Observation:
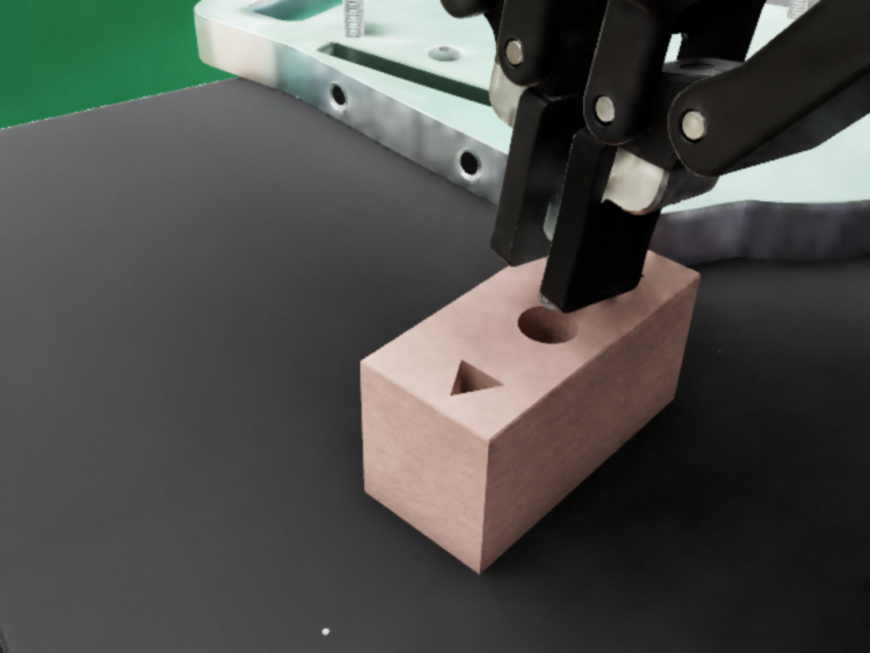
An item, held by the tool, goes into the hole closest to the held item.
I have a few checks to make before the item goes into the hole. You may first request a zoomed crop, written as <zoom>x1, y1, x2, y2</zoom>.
<zoom>480, 250, 620, 390</zoom>
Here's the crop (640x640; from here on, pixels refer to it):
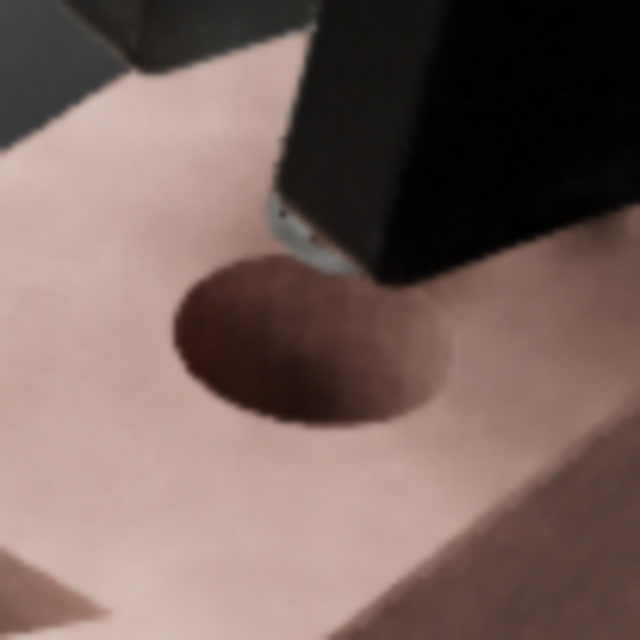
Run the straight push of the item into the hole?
Not yet. Swing the item's top 7 deg to the left, pivoting on its lower end. Shift the item 8.1 mm toward the viewer. Then slide it straight in.
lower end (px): (345, 224)
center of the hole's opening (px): (316, 337)
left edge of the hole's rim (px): (172, 322)
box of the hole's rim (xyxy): [171, 252, 461, 427]
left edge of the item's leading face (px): (263, 207)
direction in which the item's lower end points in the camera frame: [-0.14, 0.76, 0.63]
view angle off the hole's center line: 53 deg
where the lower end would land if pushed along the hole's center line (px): (343, 236)
